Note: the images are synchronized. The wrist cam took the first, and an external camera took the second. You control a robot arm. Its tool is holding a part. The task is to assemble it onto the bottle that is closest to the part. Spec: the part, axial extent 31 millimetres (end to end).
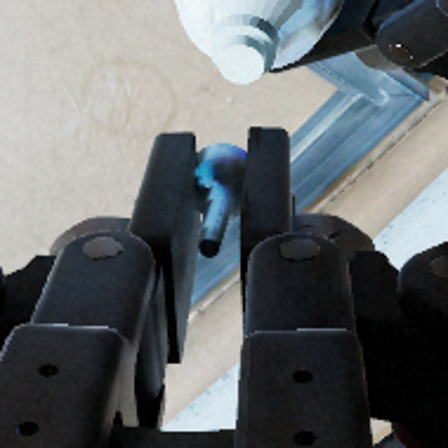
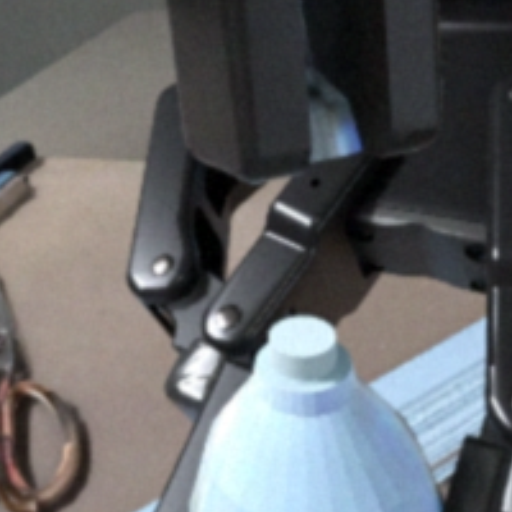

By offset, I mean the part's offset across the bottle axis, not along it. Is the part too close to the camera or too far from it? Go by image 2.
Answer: Too close

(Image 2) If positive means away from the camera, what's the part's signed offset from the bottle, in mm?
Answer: -5.4 mm

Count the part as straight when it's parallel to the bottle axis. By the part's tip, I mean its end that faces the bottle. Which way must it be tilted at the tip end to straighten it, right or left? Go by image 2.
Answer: left

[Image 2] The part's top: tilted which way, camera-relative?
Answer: Away from the camera.

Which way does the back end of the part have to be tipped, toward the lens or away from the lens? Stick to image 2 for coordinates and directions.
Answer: Toward the lens

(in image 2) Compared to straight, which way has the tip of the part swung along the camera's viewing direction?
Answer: Toward the camera

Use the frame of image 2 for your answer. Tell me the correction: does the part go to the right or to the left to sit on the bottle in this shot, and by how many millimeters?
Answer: To the left, 1.4 millimeters
